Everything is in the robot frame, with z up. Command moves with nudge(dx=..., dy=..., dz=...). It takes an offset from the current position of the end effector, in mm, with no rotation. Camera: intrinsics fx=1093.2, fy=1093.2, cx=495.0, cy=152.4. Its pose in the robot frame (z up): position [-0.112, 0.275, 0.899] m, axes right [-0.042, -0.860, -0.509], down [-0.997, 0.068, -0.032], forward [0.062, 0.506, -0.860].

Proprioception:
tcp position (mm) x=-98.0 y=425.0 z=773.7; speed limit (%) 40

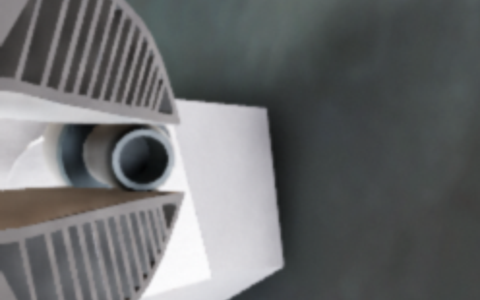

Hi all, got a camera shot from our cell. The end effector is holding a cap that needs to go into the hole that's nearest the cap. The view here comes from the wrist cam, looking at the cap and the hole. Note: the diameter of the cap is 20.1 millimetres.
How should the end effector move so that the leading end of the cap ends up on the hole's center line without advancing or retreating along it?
nudge(dx=-8.6, dy=1.7, dz=2.6)
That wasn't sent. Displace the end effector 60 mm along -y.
nudge(dx=0.0, dy=-60.0, dz=0.0)
